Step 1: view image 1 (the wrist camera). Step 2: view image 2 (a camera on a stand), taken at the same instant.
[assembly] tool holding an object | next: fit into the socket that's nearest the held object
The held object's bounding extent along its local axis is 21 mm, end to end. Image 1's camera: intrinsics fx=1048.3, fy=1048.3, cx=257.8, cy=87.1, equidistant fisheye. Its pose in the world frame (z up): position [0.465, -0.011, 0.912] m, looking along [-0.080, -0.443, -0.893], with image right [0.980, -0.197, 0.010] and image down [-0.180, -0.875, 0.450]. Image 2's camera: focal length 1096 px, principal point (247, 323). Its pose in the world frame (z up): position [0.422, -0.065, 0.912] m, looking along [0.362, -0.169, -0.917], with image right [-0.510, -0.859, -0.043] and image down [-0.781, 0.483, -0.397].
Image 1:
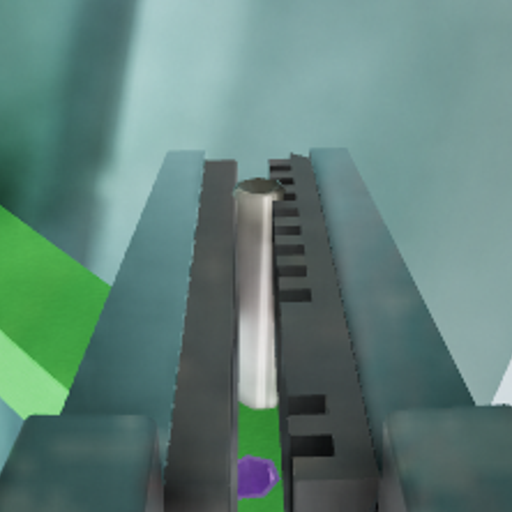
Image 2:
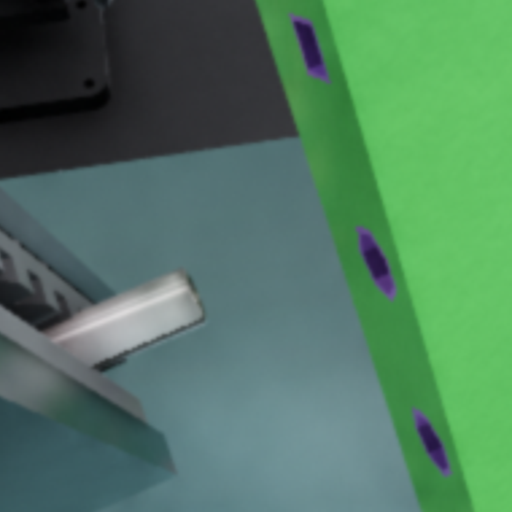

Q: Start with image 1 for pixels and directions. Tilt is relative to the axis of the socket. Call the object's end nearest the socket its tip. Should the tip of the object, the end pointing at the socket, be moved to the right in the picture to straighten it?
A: Yes
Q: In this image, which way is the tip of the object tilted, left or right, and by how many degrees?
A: Left, 6 degrees
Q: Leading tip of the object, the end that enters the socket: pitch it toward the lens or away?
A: Away
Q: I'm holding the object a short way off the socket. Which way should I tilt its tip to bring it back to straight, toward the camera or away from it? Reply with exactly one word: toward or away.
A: away
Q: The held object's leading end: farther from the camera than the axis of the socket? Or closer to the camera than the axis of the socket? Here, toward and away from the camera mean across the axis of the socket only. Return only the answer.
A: Closer
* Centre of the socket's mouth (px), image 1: (249, 477)
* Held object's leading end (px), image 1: (261, 398)
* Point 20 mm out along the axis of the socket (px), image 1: (223, 328)
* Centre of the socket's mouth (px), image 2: (376, 263)
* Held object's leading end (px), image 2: (196, 294)
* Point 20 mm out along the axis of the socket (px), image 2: (126, 377)
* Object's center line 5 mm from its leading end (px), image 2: (131, 321)
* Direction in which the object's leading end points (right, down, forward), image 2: [0.92, -0.39, -0.06]
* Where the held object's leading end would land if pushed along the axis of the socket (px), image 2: (360, 220)
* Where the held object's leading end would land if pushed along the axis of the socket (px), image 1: (276, 491)
